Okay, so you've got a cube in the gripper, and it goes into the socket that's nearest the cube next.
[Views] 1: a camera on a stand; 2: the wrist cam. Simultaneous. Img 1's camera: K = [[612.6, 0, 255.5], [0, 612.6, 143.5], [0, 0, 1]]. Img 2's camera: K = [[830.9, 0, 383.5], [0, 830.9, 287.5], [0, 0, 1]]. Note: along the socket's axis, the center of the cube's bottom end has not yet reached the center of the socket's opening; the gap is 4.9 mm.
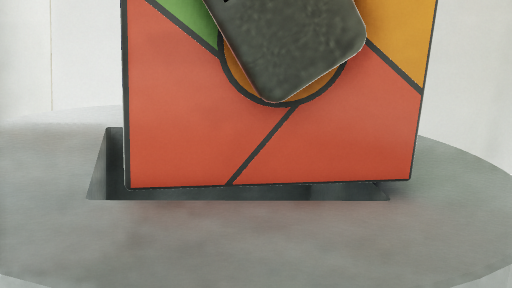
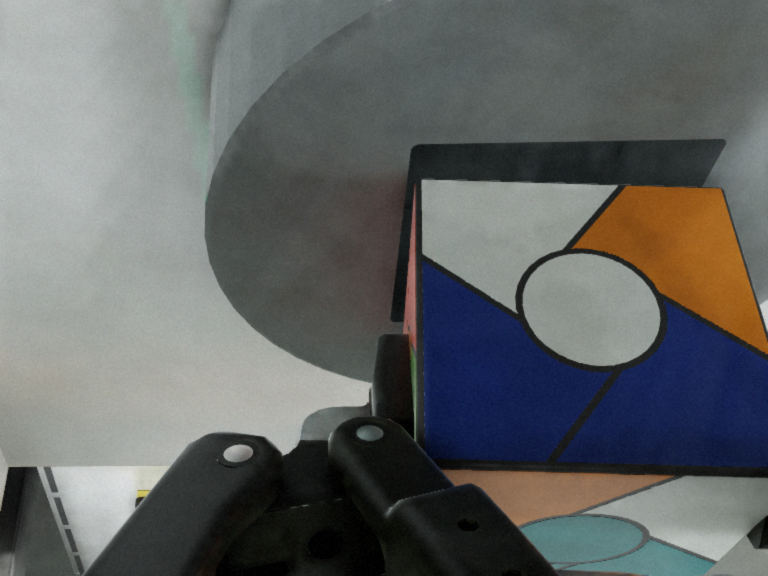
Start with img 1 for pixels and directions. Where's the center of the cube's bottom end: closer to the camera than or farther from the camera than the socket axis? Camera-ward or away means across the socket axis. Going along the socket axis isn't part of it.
farther

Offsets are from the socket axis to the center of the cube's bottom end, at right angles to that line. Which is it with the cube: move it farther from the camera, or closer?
Move it closer to the camera, 1.9 mm.

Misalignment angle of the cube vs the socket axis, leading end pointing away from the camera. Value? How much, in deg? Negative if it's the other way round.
6

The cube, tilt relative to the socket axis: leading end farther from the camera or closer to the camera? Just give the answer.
farther

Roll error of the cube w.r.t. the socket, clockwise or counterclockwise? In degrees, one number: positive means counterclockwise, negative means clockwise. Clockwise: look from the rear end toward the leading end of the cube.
2

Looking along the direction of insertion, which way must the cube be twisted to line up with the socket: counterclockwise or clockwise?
clockwise

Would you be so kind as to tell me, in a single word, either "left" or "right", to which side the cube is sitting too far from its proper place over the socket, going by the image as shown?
right

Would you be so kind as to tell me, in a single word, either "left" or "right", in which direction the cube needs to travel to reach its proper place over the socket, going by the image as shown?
left
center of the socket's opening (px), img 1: (226, 157)
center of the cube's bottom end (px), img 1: (248, 137)
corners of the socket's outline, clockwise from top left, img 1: (106, 126), (315, 131), (392, 200), (84, 200)
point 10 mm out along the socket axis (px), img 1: (228, 116)
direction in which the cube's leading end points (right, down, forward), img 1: [-0.05, 0.94, 0.35]
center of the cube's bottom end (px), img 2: (543, 274)
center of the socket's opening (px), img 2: (538, 241)
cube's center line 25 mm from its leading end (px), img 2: (555, 377)
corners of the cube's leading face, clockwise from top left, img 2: (415, 175), (726, 184), (641, 350), (401, 343)
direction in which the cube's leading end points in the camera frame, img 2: [0.02, -0.80, 0.59]
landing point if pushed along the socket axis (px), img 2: (538, 256)
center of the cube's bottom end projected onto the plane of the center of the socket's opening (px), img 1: (247, 157)

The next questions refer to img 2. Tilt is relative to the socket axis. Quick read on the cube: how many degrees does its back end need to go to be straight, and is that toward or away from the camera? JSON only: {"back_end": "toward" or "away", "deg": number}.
{"back_end": "away", "deg": 3}

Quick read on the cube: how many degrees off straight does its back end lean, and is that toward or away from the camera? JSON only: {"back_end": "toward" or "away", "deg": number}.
{"back_end": "toward", "deg": 3}
